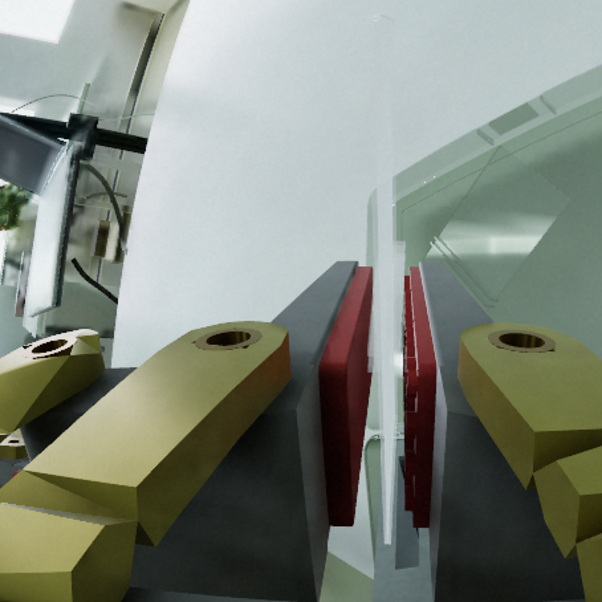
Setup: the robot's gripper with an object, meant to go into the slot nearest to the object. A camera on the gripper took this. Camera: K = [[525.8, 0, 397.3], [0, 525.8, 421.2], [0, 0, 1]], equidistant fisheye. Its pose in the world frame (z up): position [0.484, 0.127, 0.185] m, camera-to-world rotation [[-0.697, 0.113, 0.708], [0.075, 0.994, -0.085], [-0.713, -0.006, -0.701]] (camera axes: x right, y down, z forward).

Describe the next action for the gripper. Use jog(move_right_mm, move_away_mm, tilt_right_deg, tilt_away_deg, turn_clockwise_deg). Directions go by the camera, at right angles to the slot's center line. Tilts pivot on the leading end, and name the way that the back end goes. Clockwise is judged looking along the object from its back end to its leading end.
jog(2.2, -2.9, -9, 17, -3)
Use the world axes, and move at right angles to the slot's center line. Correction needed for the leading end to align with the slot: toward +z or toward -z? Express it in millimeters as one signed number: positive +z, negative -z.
0
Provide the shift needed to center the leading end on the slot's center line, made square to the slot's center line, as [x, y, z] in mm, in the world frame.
[-3.5, 1.1, 0.0]
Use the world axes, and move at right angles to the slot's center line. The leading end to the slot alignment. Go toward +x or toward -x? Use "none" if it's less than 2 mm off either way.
-x
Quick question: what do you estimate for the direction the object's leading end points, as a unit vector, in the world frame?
[0.56, 0.67, -0.48]
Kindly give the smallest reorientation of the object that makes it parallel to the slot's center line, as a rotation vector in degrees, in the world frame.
[5, 8, 16]
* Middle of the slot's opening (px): (407,503)
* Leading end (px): (391,474)
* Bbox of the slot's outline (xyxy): [395, 453, 419, 569]
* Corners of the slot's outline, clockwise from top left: (398,456), (416,453), (419,566), (395,569)
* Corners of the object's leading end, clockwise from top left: (392,416), (397,416), (390,546), (384,546)
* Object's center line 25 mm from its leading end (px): (390,405)
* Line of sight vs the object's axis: 42°
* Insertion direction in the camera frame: [0.21, 0.87, 0.46]
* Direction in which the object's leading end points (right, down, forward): [0.00, 0.73, 0.68]
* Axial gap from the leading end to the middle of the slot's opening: 9 mm
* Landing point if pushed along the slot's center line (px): (398,499)
